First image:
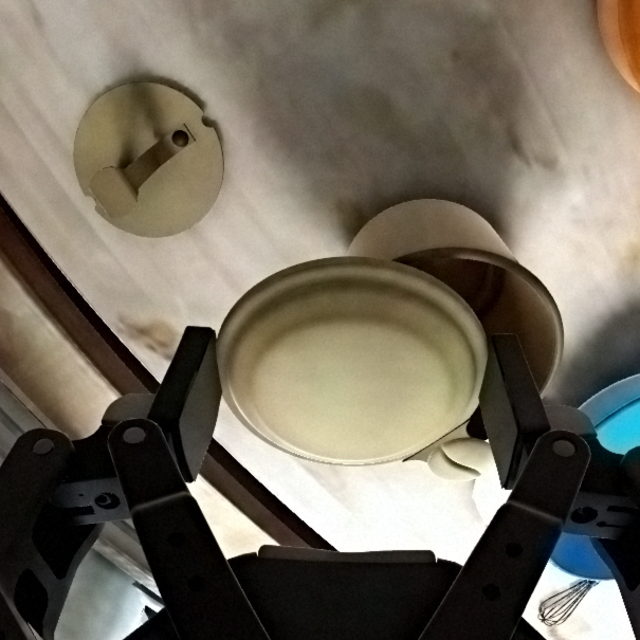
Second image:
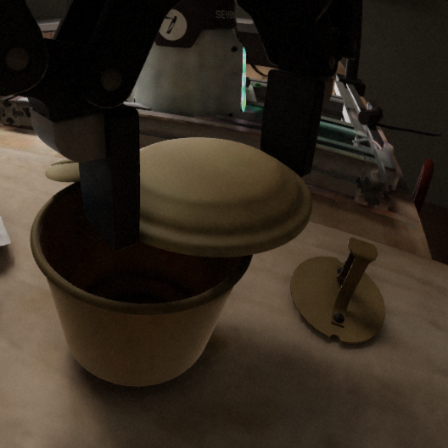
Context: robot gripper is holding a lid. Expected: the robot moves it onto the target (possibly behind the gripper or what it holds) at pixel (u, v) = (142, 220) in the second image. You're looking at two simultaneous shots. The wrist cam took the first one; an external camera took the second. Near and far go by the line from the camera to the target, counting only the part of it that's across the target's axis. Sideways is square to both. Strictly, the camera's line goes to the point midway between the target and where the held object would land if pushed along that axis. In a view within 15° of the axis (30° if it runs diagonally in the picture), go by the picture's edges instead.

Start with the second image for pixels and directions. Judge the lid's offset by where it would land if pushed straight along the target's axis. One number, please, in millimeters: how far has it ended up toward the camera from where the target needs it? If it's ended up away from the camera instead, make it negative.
-16.9 mm
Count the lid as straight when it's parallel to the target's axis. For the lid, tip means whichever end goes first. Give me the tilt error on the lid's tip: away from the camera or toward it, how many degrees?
Toward the camera, 3.3°
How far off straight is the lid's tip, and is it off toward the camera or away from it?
3.3°, toward the camera
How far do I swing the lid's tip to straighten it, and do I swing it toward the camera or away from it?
3.3°, away from the camera
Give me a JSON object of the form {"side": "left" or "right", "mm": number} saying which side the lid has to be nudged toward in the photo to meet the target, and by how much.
{"side": "left", "mm": 19.4}
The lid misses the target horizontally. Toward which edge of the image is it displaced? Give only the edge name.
right
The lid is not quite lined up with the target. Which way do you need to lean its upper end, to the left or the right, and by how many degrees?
To the right, 2.4°
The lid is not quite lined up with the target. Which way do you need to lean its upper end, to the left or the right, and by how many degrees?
To the right, 2.4°
